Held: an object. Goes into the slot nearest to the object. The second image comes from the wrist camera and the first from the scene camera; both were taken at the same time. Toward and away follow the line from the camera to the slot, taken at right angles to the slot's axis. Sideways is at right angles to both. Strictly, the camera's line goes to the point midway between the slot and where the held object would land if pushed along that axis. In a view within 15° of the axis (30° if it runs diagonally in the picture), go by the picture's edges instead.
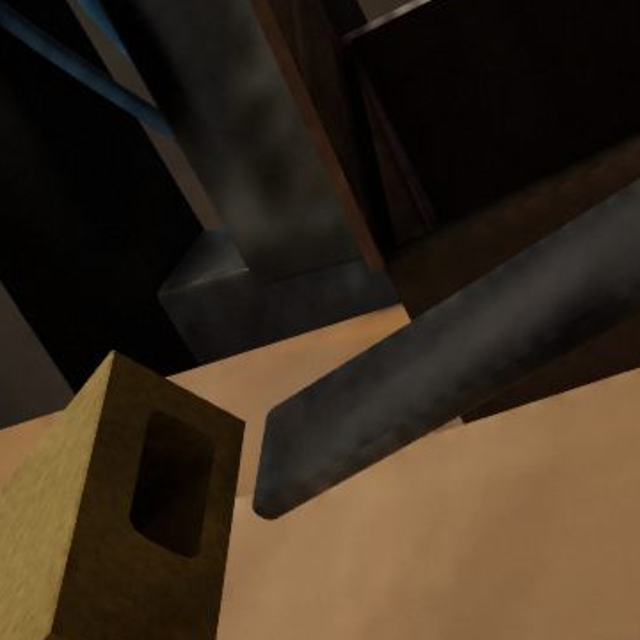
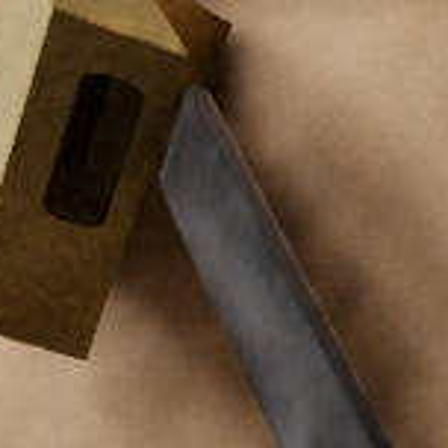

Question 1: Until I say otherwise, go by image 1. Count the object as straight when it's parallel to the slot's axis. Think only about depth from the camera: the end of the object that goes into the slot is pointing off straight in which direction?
Away from the camera
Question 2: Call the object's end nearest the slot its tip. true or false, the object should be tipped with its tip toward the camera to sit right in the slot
true
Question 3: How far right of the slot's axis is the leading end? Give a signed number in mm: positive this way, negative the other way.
5.7
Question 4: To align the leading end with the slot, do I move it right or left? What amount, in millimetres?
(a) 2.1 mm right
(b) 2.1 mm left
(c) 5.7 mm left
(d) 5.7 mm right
c
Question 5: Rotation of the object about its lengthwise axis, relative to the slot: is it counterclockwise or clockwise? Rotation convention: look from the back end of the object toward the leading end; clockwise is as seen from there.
counterclockwise
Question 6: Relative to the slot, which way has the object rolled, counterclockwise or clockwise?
counterclockwise
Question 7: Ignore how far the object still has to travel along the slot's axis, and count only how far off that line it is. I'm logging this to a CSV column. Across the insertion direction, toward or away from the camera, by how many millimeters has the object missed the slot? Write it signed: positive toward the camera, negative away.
-8.4
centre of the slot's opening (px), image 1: (173, 482)
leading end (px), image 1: (266, 467)
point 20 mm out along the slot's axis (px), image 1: (288, 353)
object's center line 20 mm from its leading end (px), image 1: (407, 382)
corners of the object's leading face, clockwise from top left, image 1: (263, 408), (285, 423), (269, 527), (246, 513)
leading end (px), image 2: (181, 136)
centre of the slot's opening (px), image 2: (93, 151)
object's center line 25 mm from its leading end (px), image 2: (237, 250)
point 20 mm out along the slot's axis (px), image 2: (114, 206)
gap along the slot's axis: 2.6 mm
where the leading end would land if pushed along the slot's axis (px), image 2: (178, 129)
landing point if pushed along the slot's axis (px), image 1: (252, 482)
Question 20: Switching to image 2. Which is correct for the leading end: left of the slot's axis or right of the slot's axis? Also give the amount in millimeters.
10.1 mm right
